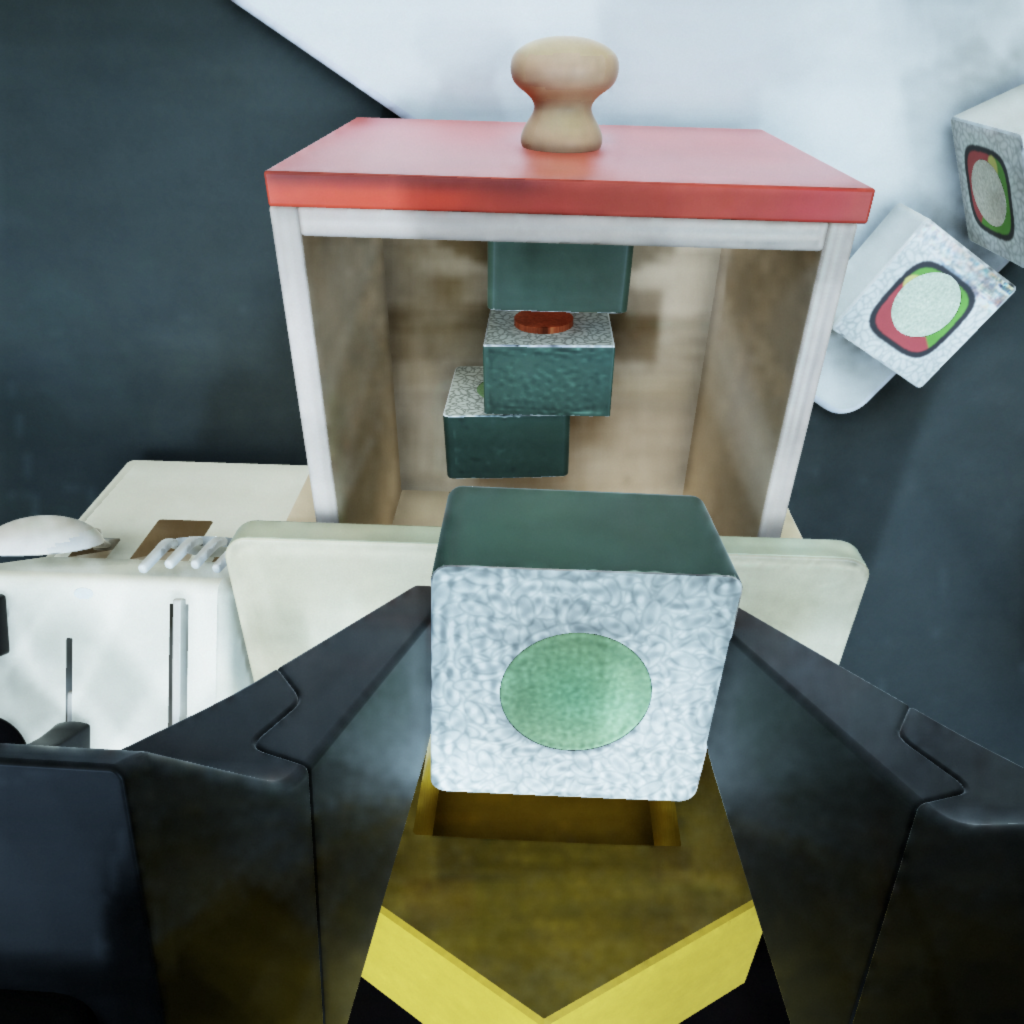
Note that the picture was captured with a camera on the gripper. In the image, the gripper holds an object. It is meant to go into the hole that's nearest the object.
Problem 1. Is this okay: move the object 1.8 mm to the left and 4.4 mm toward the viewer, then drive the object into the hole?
No. That move goes the wrong way. Tilt the object's rear end 7 degrees toward the viewer, pivoting on its leading end. Shift the object 1.8 mm to the left and 4.4 mm away from the viewer. Then guide it straight in.
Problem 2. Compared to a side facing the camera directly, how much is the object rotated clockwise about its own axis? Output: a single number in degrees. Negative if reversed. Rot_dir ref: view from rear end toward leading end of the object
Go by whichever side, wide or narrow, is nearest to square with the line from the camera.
-6
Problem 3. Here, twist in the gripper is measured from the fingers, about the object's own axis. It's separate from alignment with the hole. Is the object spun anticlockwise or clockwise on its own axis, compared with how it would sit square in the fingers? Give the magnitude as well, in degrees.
1 degree anticlockwise
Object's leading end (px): (560, 742)
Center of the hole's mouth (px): (547, 769)
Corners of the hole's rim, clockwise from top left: (435, 703), (661, 713), (681, 848), (412, 835)
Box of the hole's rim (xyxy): [412, 703, 681, 848]
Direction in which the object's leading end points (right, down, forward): [-0.04, 0.89, 0.45]
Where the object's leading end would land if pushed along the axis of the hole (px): (556, 793)
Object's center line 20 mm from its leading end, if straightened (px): (566, 643)
